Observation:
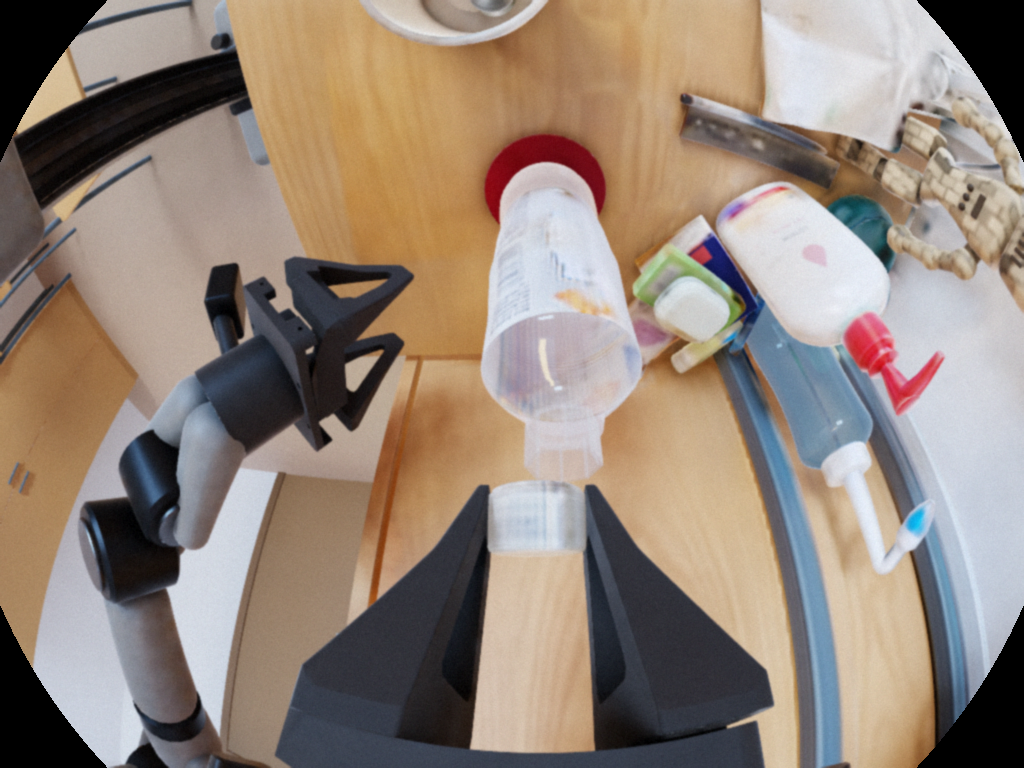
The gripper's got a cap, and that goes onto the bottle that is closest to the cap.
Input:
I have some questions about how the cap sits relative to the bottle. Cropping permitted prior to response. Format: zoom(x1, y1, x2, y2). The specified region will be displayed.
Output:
zoom(420, 370, 650, 600)
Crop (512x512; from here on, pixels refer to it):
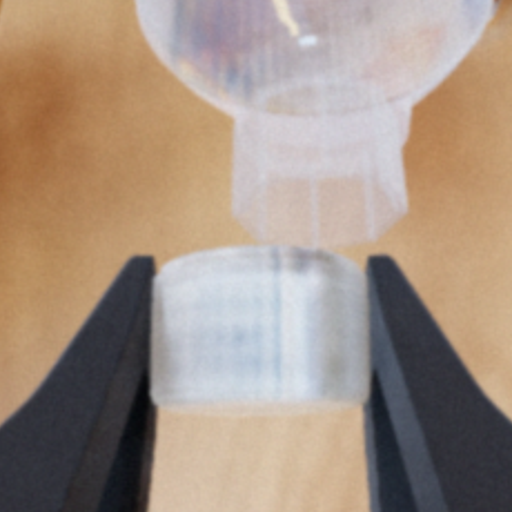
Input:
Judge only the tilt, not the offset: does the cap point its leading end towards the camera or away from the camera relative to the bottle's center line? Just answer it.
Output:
Towards
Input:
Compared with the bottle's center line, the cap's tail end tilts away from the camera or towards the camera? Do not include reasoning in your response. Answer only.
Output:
Away
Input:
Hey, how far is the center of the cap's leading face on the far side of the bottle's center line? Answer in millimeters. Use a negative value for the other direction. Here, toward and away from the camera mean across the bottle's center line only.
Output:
+3
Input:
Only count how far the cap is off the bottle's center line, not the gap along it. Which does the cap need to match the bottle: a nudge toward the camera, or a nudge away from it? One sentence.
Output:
It needs a nudge toward the camera.
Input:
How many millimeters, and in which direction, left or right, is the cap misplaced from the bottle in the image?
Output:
8 mm, left
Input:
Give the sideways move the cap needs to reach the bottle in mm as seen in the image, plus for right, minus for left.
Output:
+8 mm
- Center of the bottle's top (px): (320, 214)
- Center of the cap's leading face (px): (260, 269)
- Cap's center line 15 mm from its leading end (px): (260, 377)
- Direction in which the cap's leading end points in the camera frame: [0.01, -0.87, 0.50]
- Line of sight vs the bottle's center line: 62°
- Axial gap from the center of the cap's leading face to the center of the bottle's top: 7 mm
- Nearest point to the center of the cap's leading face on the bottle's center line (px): (321, 257)
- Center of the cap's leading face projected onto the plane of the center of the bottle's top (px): (260, 227)
